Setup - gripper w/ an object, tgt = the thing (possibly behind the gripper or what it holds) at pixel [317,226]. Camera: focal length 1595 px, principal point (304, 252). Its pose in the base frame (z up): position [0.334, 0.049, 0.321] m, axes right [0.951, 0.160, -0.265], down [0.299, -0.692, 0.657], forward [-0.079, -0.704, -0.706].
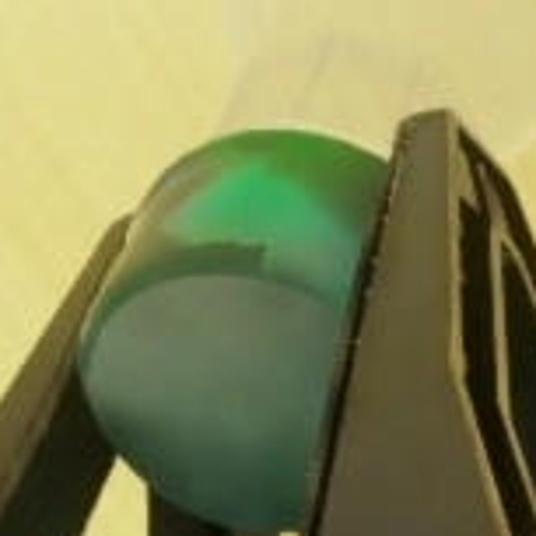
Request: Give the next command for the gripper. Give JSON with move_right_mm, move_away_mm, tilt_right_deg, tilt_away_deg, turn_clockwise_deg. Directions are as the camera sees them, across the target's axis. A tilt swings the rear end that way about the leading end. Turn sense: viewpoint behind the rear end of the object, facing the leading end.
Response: {"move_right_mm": -0.3, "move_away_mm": -2.4, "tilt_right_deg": 0, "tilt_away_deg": 9, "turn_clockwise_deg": 0}

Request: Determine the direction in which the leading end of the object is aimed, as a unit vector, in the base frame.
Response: [-0.02, -0.15, -0.99]

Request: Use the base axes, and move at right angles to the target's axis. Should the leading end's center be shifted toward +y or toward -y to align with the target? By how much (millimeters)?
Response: +y, 2.4 mm

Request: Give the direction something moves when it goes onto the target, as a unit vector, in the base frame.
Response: [0.00, 0.00, -1.00]

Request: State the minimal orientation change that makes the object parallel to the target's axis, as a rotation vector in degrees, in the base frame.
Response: [9, -1, 0]
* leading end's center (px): (298, 282)
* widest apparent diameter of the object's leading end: 352 px
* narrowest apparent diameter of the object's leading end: 279 px
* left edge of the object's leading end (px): (134, 216)
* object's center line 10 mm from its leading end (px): (272, 348)
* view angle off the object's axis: 37.5 degrees
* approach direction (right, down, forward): [0.26, -0.66, 0.71]
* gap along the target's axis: 5.2 mm
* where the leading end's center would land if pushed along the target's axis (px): (313, 245)
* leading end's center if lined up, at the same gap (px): (302, 264)
